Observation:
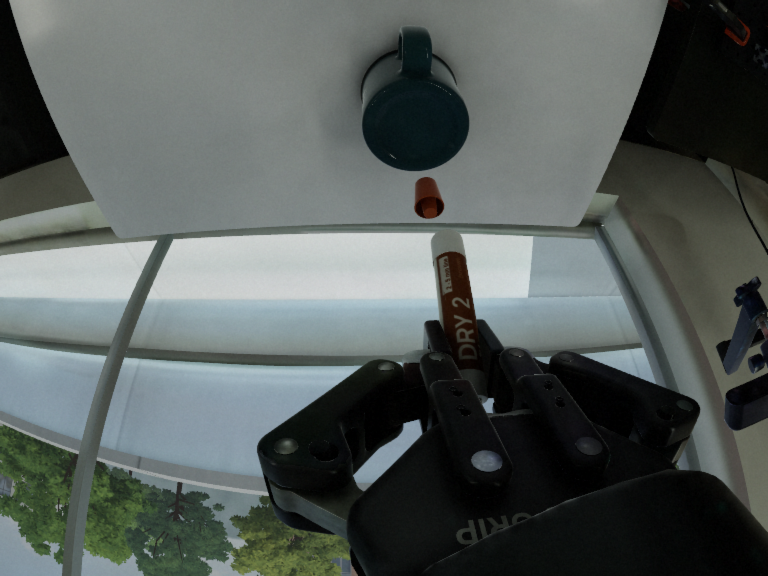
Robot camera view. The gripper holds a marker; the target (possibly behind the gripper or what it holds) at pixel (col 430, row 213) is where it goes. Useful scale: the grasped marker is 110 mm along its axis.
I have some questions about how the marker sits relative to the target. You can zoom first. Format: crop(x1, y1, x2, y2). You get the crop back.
crop(390, 180, 520, 310)
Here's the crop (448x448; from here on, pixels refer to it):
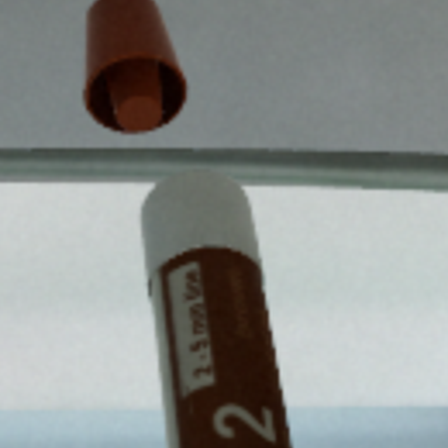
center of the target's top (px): (139, 115)
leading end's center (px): (194, 207)
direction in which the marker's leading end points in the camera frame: [0.00, -0.79, 0.61]
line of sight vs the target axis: 41°
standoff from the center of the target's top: 28.5 mm
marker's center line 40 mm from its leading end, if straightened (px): (230, 414)
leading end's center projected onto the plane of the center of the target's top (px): (172, 92)
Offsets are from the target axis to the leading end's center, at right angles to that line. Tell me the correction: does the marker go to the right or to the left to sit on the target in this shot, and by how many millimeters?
To the left, 6.4 millimeters
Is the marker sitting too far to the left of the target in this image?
No
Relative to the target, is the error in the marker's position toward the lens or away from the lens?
Toward the lens
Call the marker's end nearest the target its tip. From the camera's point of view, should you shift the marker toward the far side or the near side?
The far side
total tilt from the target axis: 1°
